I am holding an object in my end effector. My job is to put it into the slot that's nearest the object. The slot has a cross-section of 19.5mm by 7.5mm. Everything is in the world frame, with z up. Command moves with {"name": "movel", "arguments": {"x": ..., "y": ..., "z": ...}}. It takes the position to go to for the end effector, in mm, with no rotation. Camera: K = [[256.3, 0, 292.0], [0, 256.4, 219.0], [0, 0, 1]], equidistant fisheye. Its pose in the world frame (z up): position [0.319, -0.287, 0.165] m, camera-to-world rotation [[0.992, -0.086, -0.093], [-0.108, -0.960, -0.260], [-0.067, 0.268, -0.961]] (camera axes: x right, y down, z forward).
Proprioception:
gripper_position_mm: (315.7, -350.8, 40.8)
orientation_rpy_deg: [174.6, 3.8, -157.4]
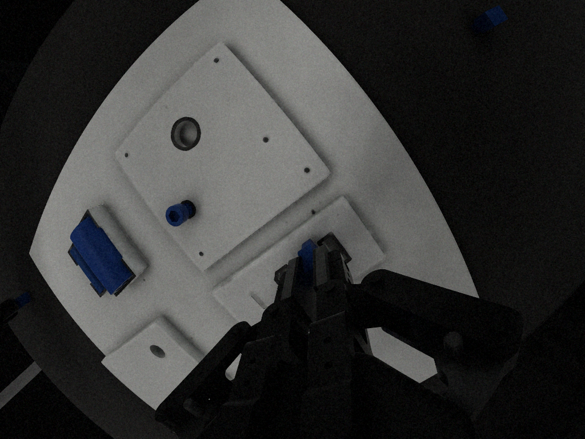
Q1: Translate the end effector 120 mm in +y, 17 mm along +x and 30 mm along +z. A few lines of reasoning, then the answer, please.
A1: Now at (315.7, -350.8, 40.8)
Move by (17.0, 120.0, 30.0)
x: 315.7 + 17.0 = 332.7
y: -350.8 + 120.0 = -230.8
z: 40.8 + 30.0 = 70.8
Answer: {"name": "movel", "arguments": {"x": 332.7, "y": -230.8, "z": 70.8}}

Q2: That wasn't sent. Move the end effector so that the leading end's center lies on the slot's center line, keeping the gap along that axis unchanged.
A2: {"name": "movel", "arguments": {"x": 328.1, "y": -352.8, "z": 40.8}}
